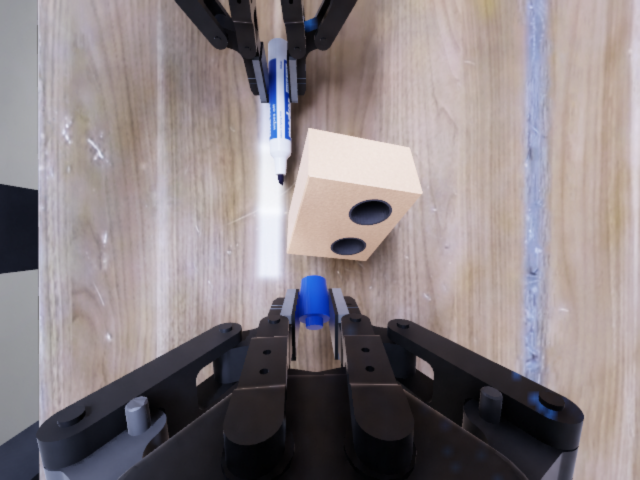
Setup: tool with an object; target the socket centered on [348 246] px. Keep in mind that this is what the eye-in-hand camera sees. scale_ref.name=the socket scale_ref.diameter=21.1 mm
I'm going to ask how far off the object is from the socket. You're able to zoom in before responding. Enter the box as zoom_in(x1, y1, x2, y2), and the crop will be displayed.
zoom_in(250, 230, 450, 430)
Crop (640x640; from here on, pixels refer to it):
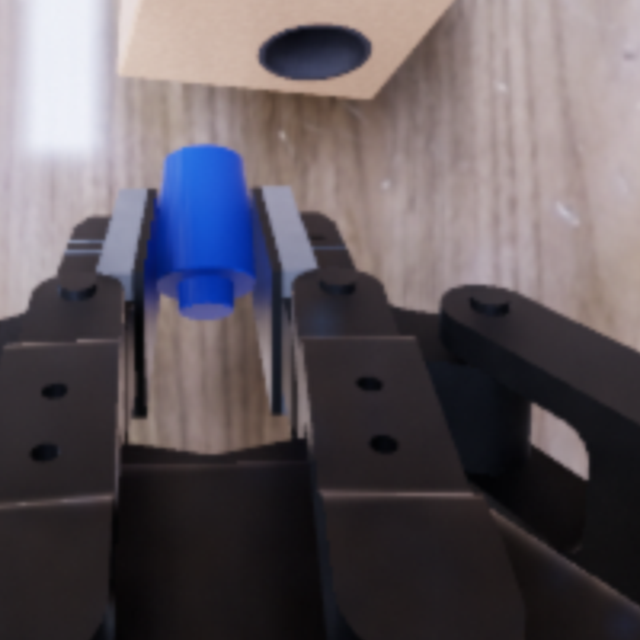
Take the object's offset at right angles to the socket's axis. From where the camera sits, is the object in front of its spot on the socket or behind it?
in front
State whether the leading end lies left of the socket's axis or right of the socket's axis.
Left
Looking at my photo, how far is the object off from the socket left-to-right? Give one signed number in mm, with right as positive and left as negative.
-23.0 mm
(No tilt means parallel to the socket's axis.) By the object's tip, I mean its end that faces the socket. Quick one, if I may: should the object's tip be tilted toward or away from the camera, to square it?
Toward
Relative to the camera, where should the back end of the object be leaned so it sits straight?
Away from the camera
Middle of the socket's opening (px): (314, 53)
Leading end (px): (203, 162)
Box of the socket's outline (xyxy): [264, 27, 365, 77]
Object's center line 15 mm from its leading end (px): (205, 238)
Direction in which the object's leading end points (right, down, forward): [-0.03, -0.82, 0.58]
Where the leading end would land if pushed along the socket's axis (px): (202, 45)
